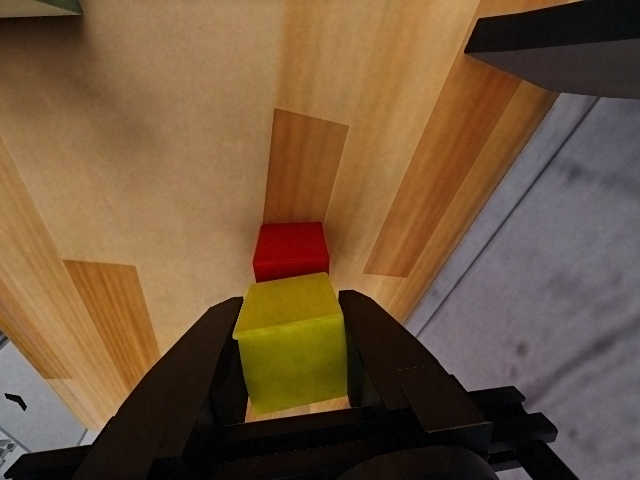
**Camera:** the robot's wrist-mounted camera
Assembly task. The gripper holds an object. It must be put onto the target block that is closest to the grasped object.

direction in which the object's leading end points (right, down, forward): [-0.13, -0.28, 0.95]
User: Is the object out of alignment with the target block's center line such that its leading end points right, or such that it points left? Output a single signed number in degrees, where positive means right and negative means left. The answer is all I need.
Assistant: -1
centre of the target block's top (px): (293, 287)
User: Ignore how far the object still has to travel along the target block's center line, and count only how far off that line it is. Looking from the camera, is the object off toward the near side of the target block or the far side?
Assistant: Far side
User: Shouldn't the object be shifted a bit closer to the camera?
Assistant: Yes
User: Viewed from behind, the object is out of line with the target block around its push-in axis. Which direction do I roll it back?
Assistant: Clockwise
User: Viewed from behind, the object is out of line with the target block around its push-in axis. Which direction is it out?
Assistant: Counterclockwise
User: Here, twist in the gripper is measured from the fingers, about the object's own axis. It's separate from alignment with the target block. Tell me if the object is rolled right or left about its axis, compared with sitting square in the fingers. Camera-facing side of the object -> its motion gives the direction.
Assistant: left
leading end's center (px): (294, 309)
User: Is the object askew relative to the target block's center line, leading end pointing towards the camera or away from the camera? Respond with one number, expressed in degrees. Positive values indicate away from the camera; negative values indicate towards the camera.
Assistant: 18
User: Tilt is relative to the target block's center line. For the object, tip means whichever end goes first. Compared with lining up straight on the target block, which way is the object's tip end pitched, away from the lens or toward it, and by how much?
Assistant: Away from the lens, 18°
